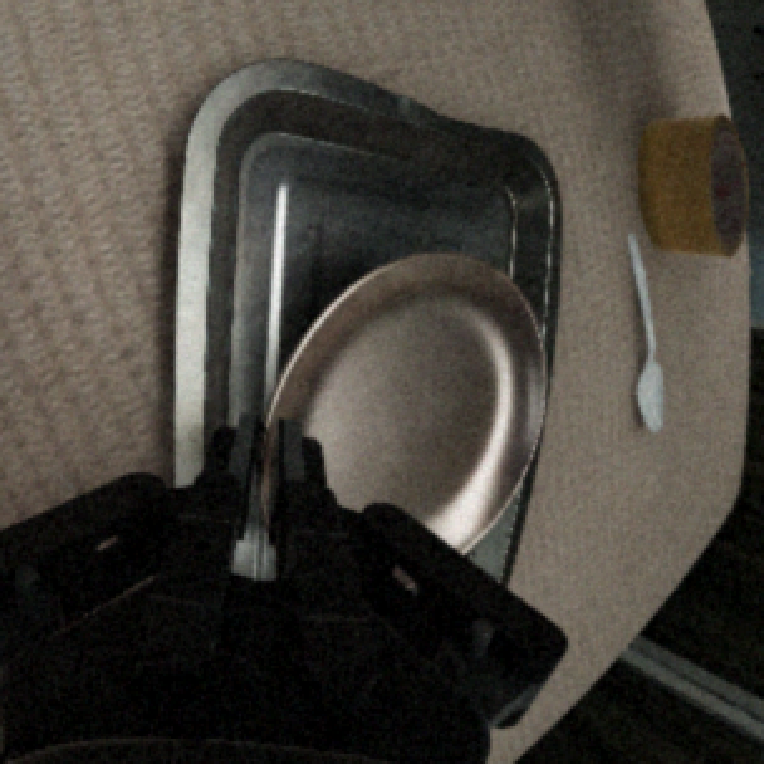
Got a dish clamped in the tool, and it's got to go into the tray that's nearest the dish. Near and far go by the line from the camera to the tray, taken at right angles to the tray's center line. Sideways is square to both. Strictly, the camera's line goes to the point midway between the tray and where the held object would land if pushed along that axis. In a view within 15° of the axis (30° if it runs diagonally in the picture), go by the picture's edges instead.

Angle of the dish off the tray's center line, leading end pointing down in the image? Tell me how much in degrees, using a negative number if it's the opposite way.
-4.1
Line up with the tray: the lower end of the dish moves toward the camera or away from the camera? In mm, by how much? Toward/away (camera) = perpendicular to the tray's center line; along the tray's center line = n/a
away, 1 mm
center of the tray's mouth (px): [403, 424]
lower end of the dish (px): [408, 428]
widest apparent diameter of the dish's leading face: 273 px
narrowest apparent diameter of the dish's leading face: 198 px
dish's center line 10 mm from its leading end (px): [424, 437]
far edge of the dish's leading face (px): [486, 460]
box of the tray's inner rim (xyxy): [200, 83, 551, 706]
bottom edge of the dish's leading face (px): [348, 548]
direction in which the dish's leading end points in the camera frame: [-0.42, -0.22, 0.88]
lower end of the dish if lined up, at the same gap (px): [411, 427]
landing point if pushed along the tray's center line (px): [400, 425]
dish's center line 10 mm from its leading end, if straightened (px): [425, 435]
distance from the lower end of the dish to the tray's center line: 2 mm
